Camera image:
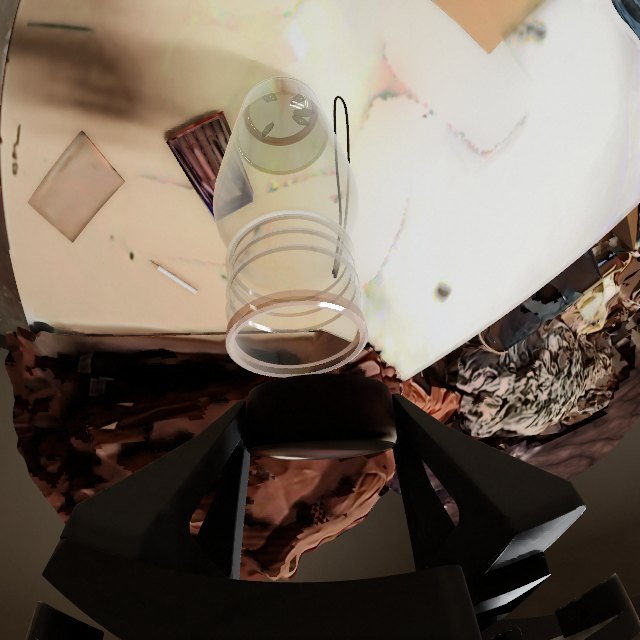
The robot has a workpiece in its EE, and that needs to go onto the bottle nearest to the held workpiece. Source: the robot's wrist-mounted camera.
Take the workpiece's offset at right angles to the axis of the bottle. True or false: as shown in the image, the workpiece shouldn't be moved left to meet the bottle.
False

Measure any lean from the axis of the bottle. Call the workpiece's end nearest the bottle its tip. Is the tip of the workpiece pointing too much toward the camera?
Yes

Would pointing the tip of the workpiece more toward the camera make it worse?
Yes

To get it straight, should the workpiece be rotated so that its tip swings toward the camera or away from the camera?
Away from the camera

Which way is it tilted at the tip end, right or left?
right

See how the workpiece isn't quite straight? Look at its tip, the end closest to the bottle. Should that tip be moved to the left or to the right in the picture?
Left

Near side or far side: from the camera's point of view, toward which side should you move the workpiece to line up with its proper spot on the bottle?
Near side
